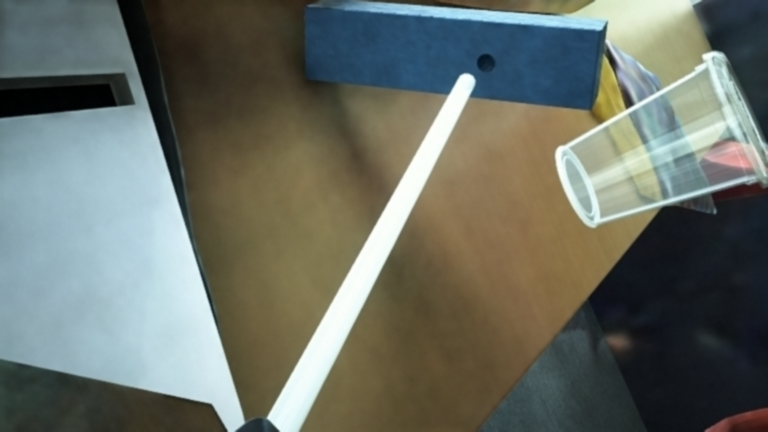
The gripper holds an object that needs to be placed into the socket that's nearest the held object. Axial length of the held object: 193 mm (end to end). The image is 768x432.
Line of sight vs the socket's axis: 17 deg
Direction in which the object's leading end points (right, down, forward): [0.28, -0.51, 0.81]

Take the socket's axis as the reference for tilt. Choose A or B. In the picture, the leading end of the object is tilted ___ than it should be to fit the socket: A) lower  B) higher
B
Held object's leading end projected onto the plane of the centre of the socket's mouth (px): (486, 64)
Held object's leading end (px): (466, 81)
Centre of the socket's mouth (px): (485, 63)
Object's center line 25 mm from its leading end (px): (450, 112)

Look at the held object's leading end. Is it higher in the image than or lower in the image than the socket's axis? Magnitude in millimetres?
0.5 mm lower

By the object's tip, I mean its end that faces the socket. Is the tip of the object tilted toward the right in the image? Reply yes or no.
no
